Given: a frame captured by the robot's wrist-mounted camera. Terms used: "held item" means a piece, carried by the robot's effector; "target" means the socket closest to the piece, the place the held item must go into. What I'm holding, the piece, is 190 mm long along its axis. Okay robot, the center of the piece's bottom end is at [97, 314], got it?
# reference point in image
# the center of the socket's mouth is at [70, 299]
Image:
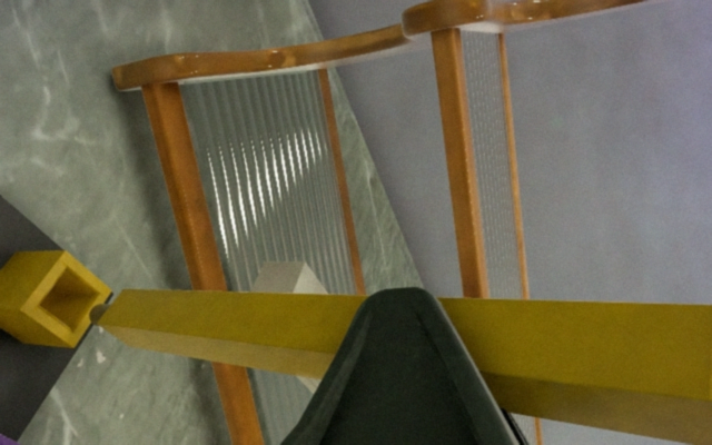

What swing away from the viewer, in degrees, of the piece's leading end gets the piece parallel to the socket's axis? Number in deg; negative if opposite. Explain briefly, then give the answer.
If it were straight, the piece would be seen about 38° from end-on
It's seen about 24° from end-on
Its back end leans 38 - 24 = 14° toward the viewer, so its leading end points away from the viewer
Final answer: -14
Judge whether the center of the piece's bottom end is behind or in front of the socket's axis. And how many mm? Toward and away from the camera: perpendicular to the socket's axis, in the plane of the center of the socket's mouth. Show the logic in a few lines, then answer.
Leading end at [97, 314], socket at [70, 299]
Gap along the axis ≈ 11.9 mm
Pushed straight in, it lands at [75, 313]
Its miss has a component of 7.2 px away from the viewer
Scale that way ≈ 2.47 px/mm
Offset = 7.2 / 2.47 = 2.9 mm
Final answer: 2.9 mm behind
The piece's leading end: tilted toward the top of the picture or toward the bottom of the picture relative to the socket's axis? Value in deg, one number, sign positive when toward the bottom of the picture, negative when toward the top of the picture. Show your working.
Leading end at [97, 314]
50 mm back along its center line: [170, 321]
If it were straight, that would be at [202, 320]
The difference has a component of 2.7 px toward the bottom of the picture
At about 3.29 px/mm, that's 2.7 / 3.29 = 0.8 mm
Its back end leans asin(0.8 / 50) = 1° that way, so its leading end points toward the top of the picture
Final answer: -1
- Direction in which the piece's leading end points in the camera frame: [-0.76, 0.07, 0.65]
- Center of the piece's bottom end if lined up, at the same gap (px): [91, 300]
